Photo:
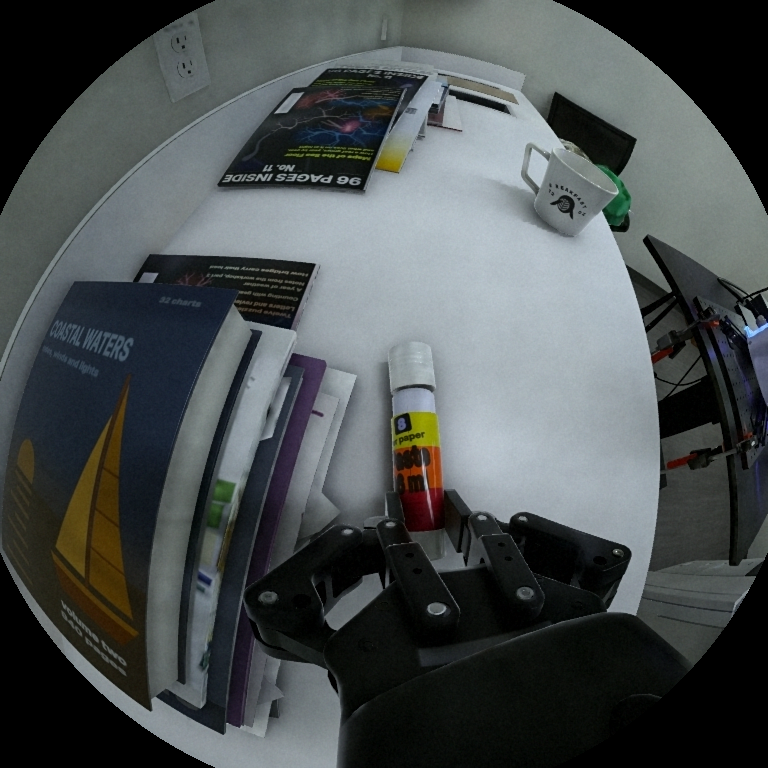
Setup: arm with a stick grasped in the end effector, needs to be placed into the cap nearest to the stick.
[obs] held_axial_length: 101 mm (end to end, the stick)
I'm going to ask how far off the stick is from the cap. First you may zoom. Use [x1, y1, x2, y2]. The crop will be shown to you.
[270, 330, 510, 570]
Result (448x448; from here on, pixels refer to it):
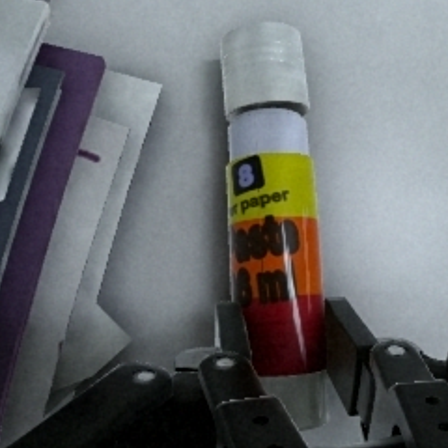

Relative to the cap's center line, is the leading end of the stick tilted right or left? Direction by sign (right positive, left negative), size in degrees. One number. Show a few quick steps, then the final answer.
Leading end at (266,120)
50 mm back along its center line: (276,266)
If it were straight, that would be at (279,266)
The difference has a component of 3.7 px left
At about 3.11 px/mm, that's 3.7 / 3.11 = 1.2 mm
Its tail end leans asin(1.2 / 50) = 1° that way, so its leading end points right
Answer: 1

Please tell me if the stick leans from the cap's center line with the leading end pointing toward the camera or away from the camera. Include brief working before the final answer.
If it were straight, the stick would be seen about 73° from end-on
It's seen about 70° from end-on
Its tail end leans 73 - 70 = 3° toward the camera, so its leading end points away from the camera
Answer: away
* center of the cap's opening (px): (267,115)
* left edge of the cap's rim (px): (228,119)
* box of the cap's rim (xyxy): [228, 101, 307, 126]
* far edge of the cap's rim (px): (268,126)
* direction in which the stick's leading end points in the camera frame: [-0.03, -0.92, 0.39]
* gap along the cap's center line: 1.3 mm
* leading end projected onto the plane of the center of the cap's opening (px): (266,116)
